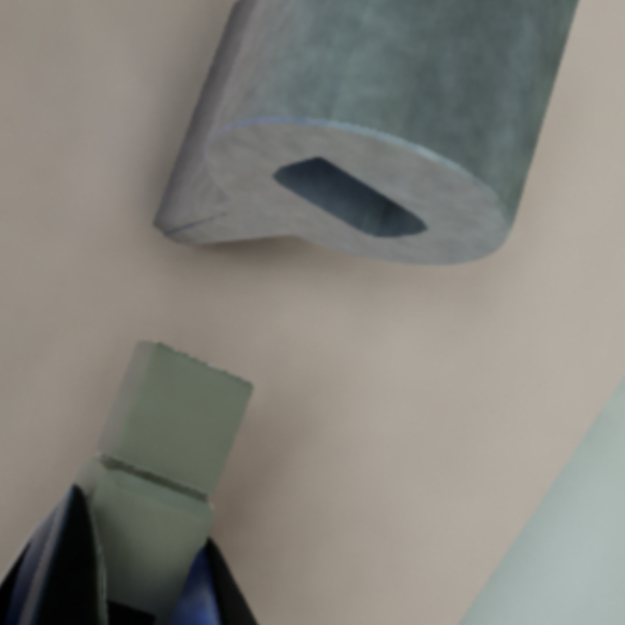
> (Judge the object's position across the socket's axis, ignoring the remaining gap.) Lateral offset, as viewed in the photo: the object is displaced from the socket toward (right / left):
Left

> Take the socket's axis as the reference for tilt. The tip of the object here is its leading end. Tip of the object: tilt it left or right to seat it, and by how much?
Left by 2°

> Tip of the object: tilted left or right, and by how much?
Right by 2°

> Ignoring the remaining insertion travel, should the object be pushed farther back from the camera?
Yes.

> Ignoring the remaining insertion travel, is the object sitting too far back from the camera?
No.

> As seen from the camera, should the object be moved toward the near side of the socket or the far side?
far

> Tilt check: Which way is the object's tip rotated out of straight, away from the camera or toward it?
The tip is rotated 5° toward the camera.

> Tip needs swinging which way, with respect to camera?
Away from the camera.

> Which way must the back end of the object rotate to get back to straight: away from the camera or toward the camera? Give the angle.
Toward the camera, 5°
